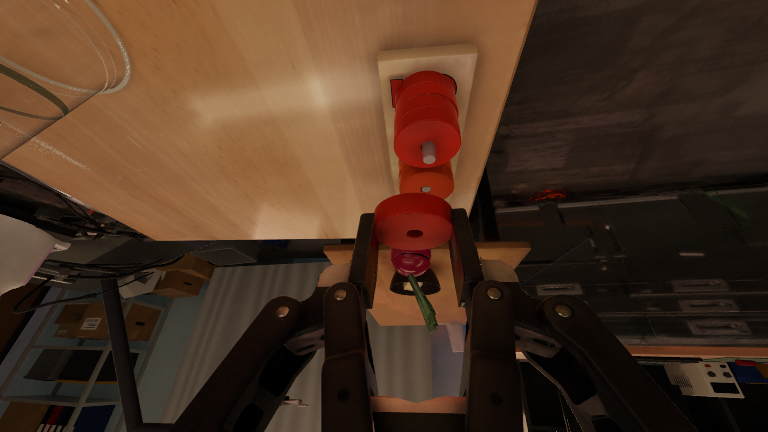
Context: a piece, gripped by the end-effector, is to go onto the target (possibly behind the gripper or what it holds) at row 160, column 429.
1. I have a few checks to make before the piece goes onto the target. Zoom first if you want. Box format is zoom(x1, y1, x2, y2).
zoom(350, 140, 460, 250)
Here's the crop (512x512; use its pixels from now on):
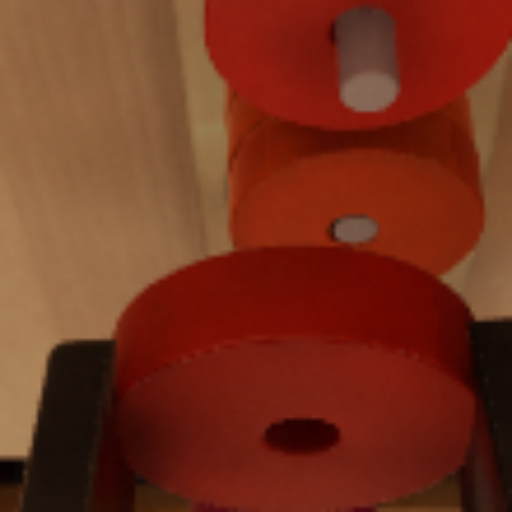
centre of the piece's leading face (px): (292, 348)
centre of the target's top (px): (369, 94)
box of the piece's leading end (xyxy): [111, 241, 478, 431]
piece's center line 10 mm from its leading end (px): (294, 435)
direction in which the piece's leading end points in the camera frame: [0.03, -0.86, 0.51]
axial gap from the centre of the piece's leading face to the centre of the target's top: 34 mm
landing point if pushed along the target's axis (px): (287, 95)
